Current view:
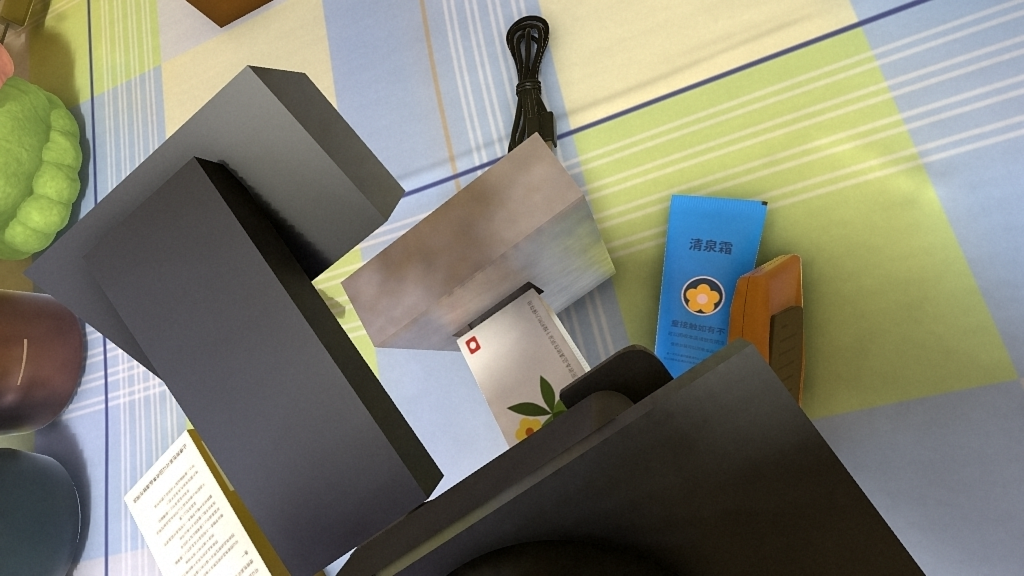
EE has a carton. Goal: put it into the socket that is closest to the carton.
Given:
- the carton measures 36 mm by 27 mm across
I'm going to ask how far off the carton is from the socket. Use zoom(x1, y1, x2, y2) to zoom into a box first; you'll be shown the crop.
zoom(380, 200, 610, 430)
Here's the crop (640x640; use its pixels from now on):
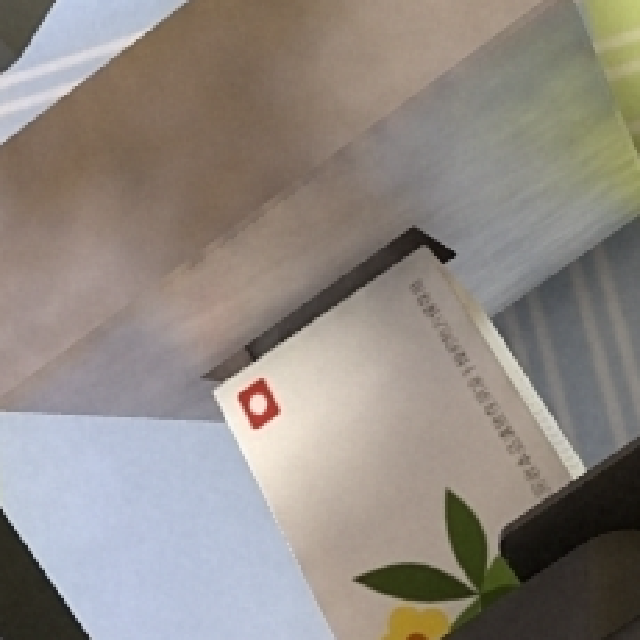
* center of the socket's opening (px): (335, 313)
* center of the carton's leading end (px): (352, 345)
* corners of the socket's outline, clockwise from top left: (198, 378), (413, 225), (458, 254), (269, 387)
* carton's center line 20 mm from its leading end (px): (416, 458)
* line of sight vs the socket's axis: 76 deg
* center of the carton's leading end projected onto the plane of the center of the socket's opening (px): (332, 314)
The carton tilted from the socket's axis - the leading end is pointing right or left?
right
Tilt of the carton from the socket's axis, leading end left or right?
right
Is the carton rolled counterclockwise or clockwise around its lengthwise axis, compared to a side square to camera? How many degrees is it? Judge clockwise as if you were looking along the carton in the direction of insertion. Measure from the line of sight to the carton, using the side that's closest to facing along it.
10 deg counterclockwise
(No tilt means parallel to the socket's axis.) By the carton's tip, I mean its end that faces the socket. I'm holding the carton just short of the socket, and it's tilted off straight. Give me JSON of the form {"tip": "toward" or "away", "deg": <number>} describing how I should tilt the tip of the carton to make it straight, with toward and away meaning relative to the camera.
{"tip": "toward", "deg": 13}
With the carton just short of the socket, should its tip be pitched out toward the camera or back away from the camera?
Out toward the camera
